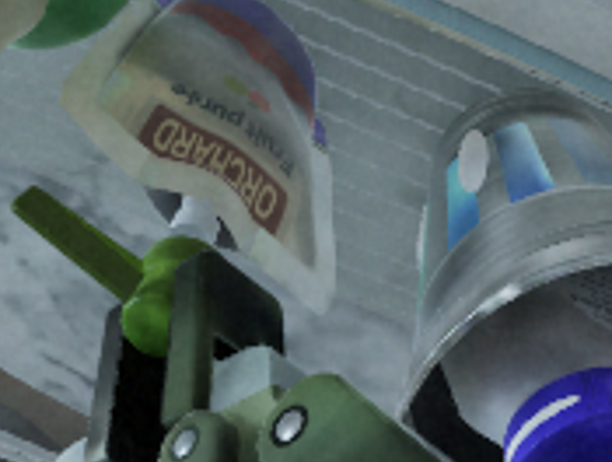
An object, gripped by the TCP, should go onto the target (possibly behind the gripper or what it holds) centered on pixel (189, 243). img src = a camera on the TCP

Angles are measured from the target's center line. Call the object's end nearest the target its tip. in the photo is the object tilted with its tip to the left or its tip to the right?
right

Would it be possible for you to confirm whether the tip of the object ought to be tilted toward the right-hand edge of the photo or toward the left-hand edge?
It ought to be tilted toward the left-hand edge.

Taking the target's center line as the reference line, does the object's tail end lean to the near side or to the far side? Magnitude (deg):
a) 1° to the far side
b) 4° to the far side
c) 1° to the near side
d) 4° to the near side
d

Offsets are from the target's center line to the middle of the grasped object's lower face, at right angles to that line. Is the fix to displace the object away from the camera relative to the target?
Yes

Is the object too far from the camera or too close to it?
Too close to the camera, by 3.4 mm.
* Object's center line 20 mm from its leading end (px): [156, 326]
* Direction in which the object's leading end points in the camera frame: [0.33, -0.29, 0.90]
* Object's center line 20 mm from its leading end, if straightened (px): [169, 339]
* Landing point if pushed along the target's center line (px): [203, 233]
